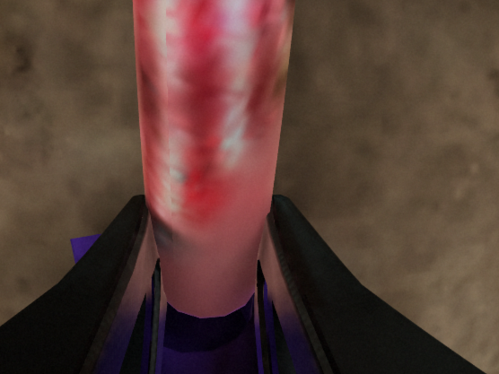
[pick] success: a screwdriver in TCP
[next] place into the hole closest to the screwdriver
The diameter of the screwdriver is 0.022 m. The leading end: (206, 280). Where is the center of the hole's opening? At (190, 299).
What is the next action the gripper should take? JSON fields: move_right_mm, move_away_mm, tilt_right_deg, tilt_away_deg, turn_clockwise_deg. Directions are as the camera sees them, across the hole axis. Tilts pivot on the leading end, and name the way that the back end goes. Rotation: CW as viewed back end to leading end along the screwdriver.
{"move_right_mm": -3.1, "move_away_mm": -2.4, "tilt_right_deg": 1, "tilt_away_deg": 1, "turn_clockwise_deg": 0}

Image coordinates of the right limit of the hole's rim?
(253, 301)

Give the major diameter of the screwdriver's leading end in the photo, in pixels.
98 px

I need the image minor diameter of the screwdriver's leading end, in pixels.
76 px

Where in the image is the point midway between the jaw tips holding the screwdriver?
(205, 224)

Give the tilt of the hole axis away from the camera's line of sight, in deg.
33°

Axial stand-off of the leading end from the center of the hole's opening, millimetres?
4.1 mm

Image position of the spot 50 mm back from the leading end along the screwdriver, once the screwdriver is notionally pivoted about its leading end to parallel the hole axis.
(217, 82)

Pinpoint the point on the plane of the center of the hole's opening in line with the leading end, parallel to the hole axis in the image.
(205, 291)

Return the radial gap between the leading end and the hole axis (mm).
3.9 mm
